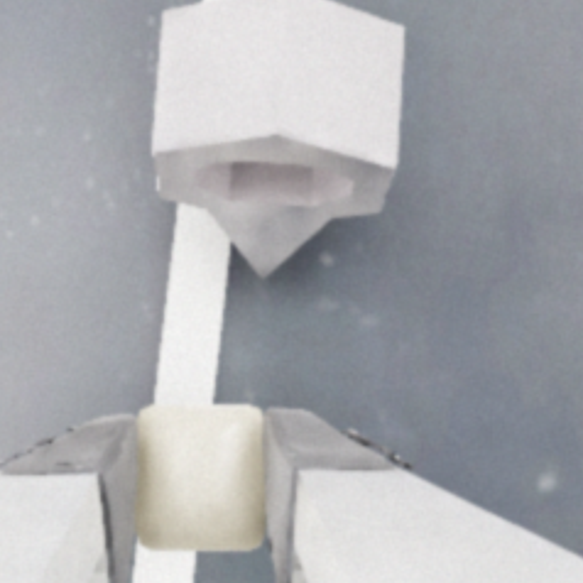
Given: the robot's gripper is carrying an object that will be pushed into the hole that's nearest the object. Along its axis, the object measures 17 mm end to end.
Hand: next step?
Tilt the object's rear end 4° to the left and 3° away from the viewer, pivoting on its leading end. Shift the object 6.8 mm to the right. Then push it straight in.
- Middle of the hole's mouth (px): (271, 184)
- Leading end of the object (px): (200, 408)
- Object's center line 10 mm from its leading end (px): (200, 489)
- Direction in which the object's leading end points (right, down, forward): [-0.01, -0.98, 0.20]
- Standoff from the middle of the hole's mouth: 28.3 mm
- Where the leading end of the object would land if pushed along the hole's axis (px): (217, 184)
